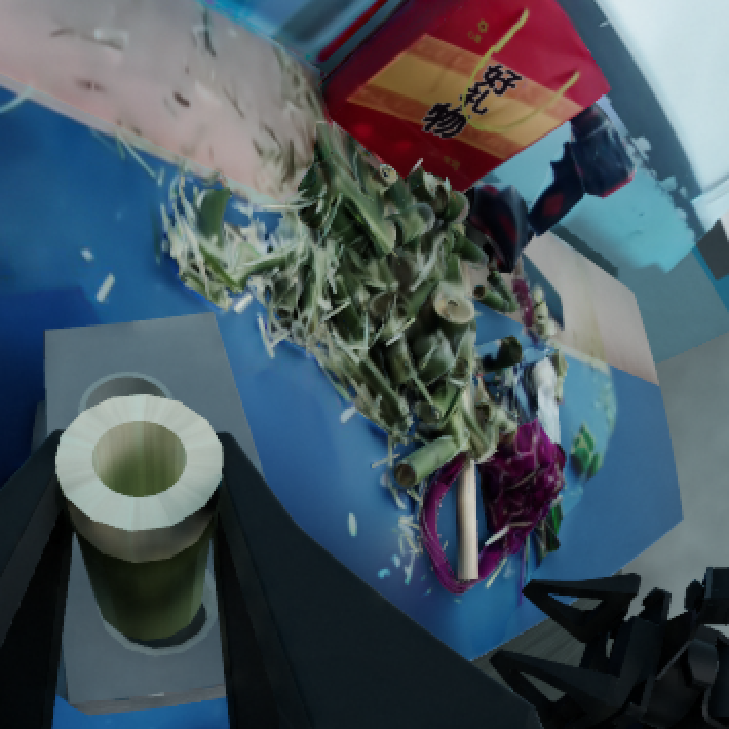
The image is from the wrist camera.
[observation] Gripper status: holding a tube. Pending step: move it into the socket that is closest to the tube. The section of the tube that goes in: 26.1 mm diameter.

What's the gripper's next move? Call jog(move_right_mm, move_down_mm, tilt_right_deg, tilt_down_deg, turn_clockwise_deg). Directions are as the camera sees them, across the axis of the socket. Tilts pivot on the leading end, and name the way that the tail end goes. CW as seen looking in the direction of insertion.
jog(1.6, -7.3, 0, 4, 0)

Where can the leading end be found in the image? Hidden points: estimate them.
(148, 592)

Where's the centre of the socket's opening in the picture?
(158, 600)

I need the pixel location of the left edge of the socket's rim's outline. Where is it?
(104, 598)

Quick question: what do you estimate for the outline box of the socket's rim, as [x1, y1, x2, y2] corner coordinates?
[105, 554, 210, 648]

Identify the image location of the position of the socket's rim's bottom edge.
(157, 648)

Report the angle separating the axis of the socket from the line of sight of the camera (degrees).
15°

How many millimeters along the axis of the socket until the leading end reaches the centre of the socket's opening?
Can't tell exactly at this size: about 32 to 51 mm. A closer look would help.

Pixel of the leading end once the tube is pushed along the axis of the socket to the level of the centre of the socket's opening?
(152, 622)
